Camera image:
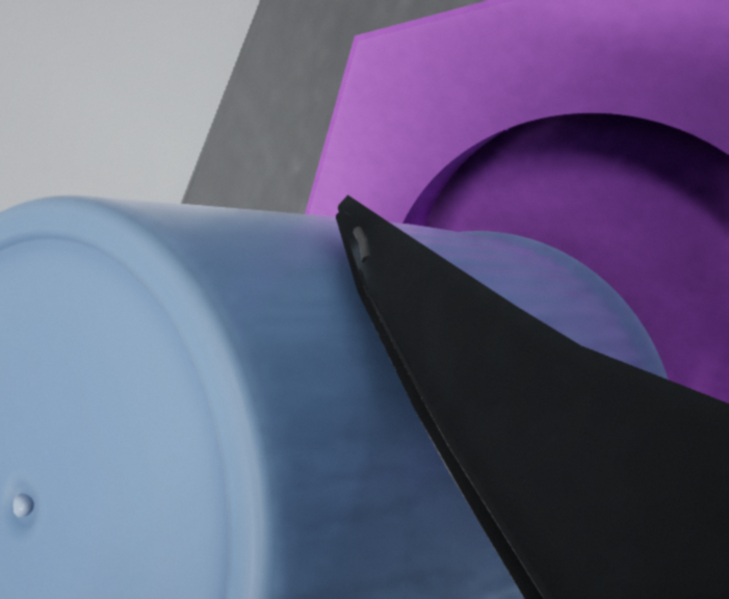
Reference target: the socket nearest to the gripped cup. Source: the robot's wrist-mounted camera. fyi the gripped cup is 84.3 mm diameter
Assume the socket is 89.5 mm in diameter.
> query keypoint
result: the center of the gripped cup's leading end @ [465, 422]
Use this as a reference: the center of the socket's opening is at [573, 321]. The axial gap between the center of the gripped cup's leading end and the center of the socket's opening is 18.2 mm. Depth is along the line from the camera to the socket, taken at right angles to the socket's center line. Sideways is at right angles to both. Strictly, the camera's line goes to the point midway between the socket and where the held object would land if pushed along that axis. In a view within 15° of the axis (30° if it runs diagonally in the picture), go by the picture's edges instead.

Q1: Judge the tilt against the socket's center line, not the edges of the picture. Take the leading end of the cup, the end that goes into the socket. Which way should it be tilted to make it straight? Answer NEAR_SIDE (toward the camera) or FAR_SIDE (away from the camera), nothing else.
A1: NEAR_SIDE
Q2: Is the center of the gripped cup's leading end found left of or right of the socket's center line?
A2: Left
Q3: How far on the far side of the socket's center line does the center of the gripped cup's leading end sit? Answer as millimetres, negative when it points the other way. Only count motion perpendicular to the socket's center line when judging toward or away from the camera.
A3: 25.4
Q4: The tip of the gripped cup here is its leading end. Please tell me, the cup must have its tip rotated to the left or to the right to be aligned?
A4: To the left.
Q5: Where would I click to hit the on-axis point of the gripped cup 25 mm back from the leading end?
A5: [416, 431]
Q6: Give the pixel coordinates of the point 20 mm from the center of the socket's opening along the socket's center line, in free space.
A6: [558, 355]
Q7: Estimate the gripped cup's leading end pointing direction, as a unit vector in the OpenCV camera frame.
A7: [0.54, 0.07, 0.84]
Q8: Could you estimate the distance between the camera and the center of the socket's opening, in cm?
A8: 16.3 cm
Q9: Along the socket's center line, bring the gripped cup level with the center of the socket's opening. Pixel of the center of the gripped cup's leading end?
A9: [486, 388]
